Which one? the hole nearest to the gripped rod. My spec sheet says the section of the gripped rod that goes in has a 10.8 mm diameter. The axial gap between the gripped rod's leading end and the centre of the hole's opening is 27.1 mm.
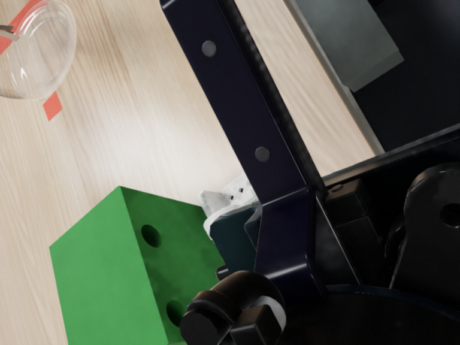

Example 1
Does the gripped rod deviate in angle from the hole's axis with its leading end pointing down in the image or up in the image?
Up
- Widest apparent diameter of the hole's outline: 30 px
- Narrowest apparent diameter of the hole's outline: 18 px
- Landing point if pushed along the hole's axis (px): (176, 304)
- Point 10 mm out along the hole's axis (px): (192, 303)
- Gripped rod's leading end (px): (218, 275)

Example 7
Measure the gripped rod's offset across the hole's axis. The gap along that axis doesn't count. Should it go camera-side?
Yes.

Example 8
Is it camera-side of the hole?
No.
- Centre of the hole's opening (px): (177, 313)
